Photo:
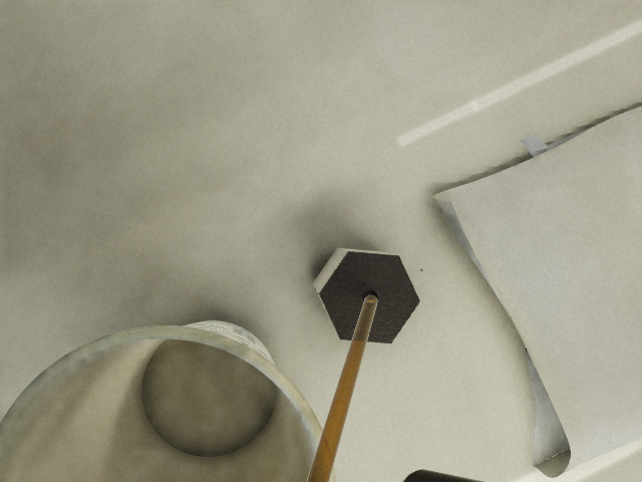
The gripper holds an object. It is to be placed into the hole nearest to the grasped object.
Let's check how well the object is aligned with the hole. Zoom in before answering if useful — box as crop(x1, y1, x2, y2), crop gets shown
crop(340, 250, 450, 360)
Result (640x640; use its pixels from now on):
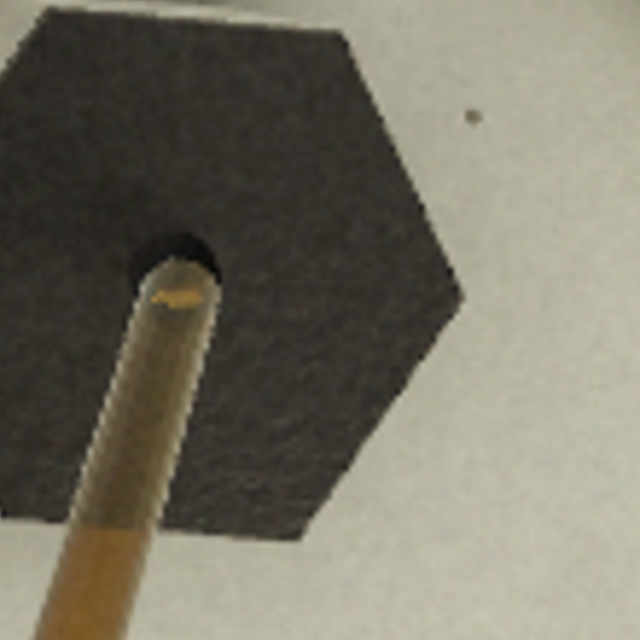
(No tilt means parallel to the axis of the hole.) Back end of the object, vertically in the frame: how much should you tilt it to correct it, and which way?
19°, up
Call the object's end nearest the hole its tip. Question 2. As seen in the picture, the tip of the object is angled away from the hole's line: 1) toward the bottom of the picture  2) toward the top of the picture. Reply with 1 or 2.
2
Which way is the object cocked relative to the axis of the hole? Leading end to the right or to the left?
right
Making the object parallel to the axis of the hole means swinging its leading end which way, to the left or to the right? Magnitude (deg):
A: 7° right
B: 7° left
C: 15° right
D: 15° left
D
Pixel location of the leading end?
(182, 289)
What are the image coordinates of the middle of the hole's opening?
(173, 276)
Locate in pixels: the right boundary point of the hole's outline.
(220, 276)
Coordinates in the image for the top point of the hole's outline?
(173, 229)
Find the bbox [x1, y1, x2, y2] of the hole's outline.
[127, 230, 219, 322]
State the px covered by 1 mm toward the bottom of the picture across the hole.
15.8
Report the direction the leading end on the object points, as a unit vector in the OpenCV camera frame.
[0.20, -0.33, 0.92]
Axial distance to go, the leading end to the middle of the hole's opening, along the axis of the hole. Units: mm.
Unclear from nearly end-on: about 0 to 18 mm. A side view would help.
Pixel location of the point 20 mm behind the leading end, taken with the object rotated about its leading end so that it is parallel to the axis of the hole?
(232, 327)
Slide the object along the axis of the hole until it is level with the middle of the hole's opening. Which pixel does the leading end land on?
(173, 283)
